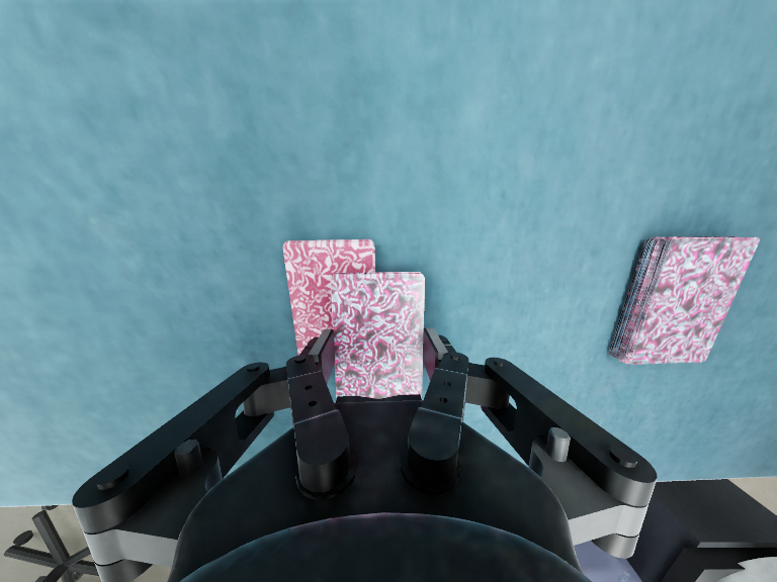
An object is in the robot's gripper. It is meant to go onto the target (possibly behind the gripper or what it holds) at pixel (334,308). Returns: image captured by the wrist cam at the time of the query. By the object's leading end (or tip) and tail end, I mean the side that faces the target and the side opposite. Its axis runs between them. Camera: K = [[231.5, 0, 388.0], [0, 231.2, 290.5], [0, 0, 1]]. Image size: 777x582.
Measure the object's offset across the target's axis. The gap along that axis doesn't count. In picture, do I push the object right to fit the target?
No
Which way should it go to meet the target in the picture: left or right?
Left
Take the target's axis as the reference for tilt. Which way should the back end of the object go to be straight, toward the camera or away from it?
Away from the camera, by 7.3°.
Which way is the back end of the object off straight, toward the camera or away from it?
Toward the camera, by 7.3°.
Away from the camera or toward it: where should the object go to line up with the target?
Toward it
